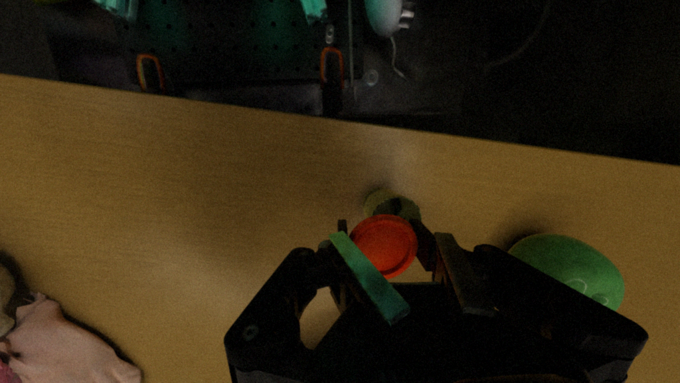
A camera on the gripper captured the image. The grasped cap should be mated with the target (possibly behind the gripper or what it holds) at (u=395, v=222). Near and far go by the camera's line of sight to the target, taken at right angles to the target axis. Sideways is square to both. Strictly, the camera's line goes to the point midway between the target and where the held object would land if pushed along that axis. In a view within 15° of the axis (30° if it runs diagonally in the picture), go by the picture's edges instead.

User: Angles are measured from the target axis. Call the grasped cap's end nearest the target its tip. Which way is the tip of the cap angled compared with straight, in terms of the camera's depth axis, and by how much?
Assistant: Toward the camera, 4°

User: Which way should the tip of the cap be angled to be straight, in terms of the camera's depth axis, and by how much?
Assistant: Away from the camera, 4°

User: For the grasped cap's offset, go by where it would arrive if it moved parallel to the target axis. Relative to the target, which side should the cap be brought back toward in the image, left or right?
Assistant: Right

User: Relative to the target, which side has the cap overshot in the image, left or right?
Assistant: Left

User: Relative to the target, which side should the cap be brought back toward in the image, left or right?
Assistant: Right
